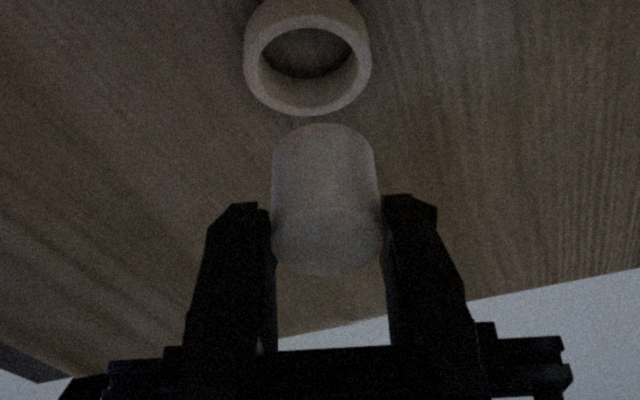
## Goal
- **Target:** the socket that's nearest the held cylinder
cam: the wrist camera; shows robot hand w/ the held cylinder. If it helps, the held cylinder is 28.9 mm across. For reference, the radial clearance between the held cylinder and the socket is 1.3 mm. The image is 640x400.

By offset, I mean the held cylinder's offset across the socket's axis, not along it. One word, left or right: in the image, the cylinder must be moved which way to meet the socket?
left
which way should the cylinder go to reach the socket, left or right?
left
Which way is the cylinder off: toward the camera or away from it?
Away from the camera, 3 mm.
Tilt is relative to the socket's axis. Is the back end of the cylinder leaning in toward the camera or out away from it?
toward
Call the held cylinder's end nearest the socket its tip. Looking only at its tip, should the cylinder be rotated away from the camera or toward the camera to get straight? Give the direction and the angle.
Toward the camera, 4°
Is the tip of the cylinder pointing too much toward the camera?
No
